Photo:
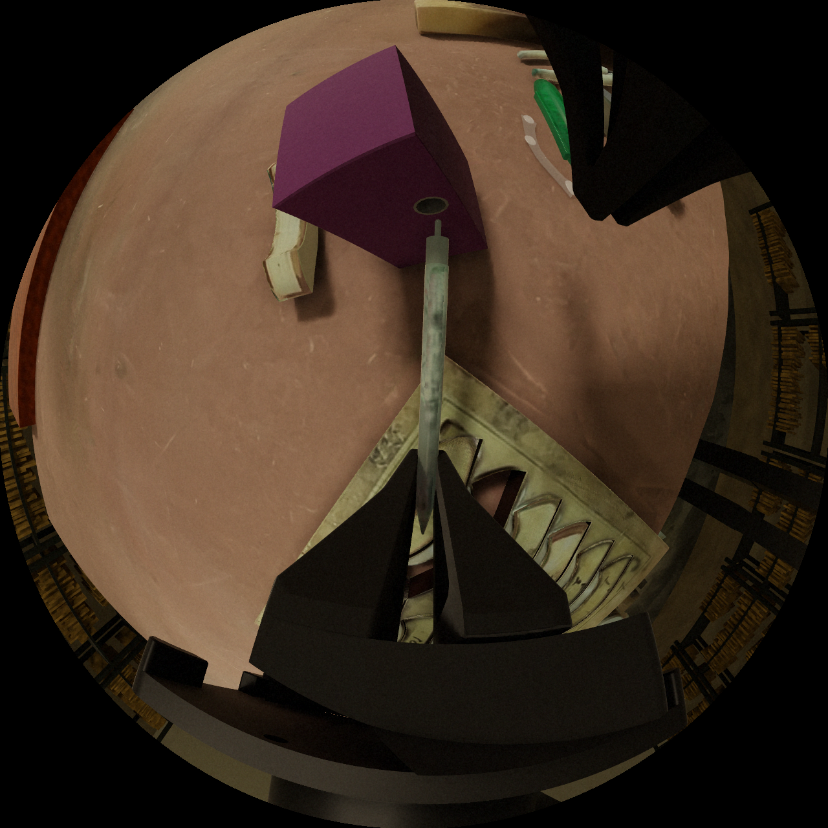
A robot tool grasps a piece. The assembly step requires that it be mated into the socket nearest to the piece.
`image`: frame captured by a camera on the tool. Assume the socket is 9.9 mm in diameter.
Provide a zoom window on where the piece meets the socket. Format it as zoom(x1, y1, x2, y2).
zoom(370, 160, 510, 300)
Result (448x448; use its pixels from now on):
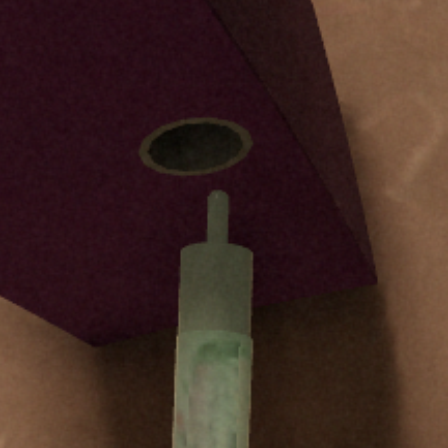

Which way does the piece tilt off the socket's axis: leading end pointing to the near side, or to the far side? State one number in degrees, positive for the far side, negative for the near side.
-8.2

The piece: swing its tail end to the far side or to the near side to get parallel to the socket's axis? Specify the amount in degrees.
near side, 8.2°

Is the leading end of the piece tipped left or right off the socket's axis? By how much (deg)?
right, 9.6°

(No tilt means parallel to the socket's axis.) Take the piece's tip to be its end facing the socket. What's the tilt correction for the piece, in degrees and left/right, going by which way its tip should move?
9.6° left

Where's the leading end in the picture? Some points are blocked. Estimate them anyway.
(218, 190)

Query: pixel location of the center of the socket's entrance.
(195, 147)

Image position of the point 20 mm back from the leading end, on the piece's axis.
(212, 370)

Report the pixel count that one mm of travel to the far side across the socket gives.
4.8

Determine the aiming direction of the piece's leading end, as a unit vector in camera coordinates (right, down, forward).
[0.04, -0.95, -0.30]

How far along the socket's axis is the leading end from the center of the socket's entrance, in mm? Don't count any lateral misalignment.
6.0 mm

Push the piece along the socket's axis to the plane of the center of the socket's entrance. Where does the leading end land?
(210, 145)

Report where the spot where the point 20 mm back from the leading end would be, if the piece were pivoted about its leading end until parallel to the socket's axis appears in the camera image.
(245, 362)
